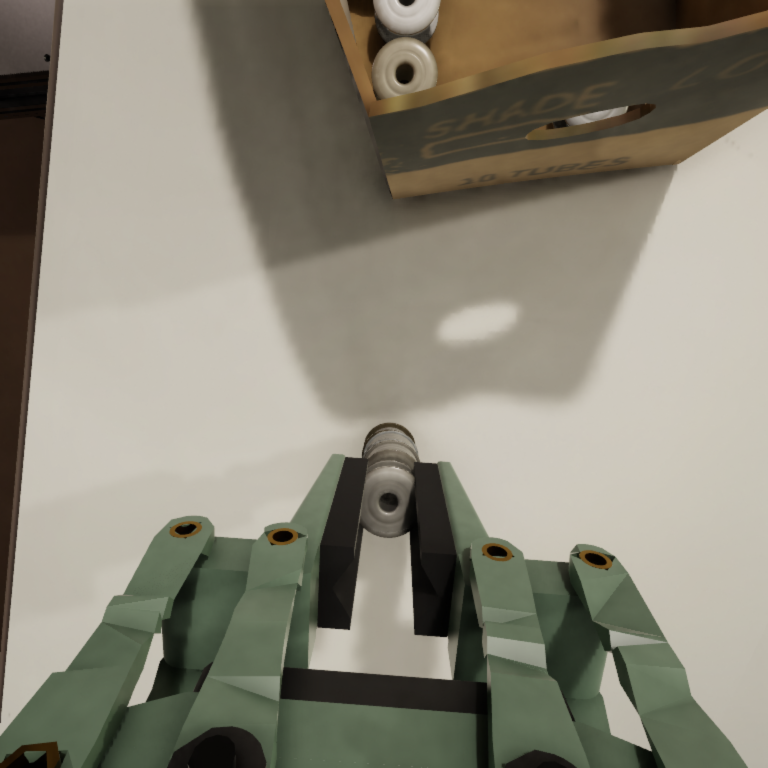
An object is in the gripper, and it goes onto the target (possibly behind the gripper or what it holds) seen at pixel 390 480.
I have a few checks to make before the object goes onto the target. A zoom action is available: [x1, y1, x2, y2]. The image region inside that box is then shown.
[340, 460, 480, 600]
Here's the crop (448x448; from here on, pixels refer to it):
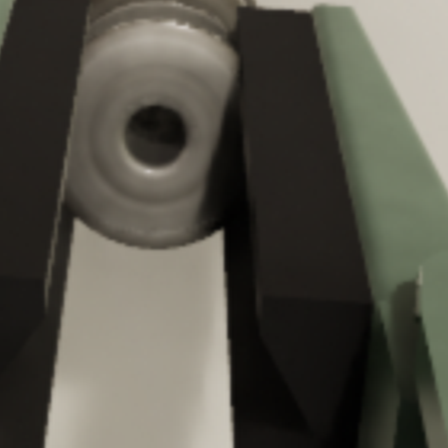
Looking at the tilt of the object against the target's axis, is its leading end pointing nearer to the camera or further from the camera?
Further
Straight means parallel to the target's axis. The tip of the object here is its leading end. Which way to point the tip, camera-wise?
Toward the camera.
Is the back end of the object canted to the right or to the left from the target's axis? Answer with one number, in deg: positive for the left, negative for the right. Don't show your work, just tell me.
-1
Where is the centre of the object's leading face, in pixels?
(156, 104)
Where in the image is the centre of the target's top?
(162, 65)
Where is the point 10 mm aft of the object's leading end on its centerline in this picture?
(155, 131)
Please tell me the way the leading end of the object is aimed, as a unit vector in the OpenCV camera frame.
[0.01, -0.02, 1.00]
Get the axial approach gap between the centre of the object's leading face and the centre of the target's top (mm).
8.7
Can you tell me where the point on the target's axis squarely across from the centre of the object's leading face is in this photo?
(160, 99)
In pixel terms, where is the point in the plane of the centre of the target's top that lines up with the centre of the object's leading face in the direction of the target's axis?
(158, 69)
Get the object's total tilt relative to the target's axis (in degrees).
10
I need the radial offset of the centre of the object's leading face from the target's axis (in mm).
0.7
